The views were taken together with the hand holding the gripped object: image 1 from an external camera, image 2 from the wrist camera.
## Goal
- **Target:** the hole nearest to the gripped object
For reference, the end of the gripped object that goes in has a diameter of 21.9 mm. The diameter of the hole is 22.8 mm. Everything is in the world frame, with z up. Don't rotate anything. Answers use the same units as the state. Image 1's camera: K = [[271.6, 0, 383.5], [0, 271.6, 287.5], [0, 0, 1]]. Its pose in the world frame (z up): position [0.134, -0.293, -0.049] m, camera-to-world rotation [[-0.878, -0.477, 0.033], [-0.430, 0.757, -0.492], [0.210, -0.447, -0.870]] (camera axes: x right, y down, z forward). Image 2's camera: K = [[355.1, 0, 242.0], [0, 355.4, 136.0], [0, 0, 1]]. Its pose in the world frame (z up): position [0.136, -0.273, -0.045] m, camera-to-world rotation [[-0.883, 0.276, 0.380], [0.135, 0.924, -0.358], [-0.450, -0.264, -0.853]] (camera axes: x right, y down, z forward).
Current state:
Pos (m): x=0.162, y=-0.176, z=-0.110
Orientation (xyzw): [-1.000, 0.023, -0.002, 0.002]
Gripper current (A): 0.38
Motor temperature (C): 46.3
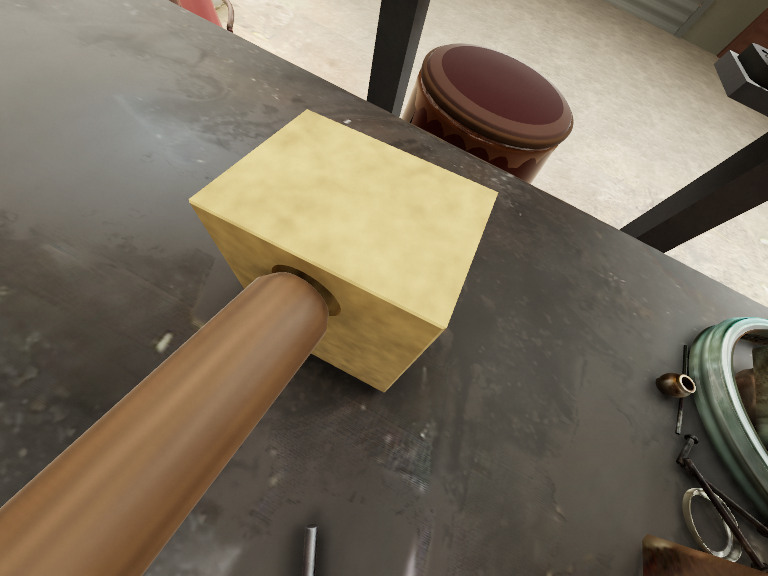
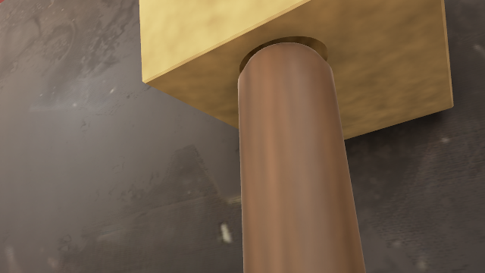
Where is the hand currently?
x=0.162, y=-0.176, z=-0.110
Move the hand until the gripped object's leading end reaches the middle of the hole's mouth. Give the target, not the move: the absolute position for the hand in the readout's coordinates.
x=0.163, y=-0.179, z=-0.115
